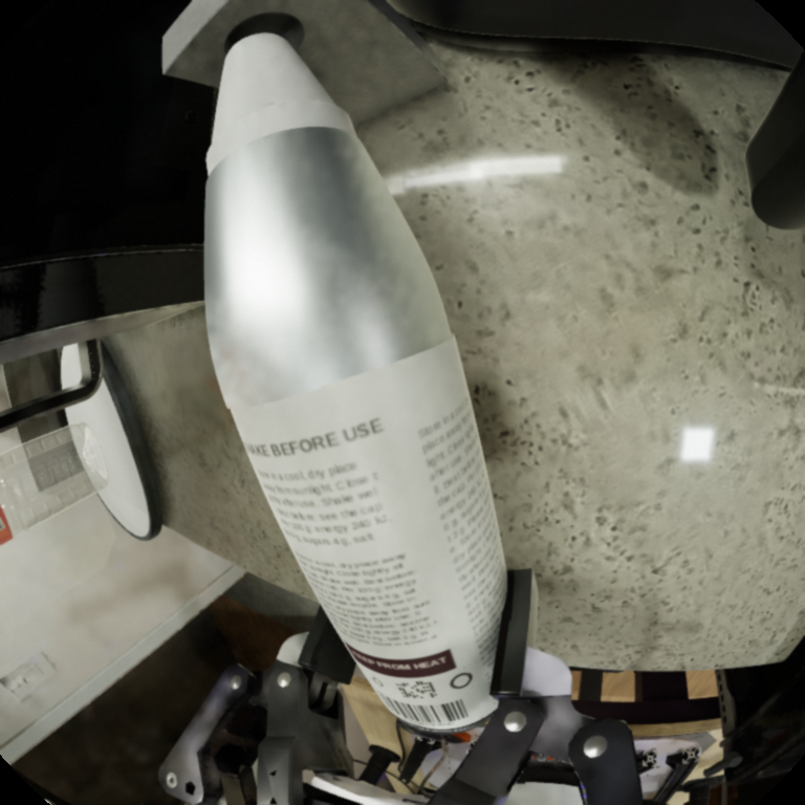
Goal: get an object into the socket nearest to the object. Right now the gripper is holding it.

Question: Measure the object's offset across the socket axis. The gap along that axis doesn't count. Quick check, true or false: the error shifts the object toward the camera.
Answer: True
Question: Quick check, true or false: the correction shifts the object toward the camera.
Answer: False
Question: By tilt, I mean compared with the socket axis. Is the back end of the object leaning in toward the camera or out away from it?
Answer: away
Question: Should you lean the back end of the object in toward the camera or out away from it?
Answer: toward
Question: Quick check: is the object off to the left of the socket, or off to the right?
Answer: It's off to the left.
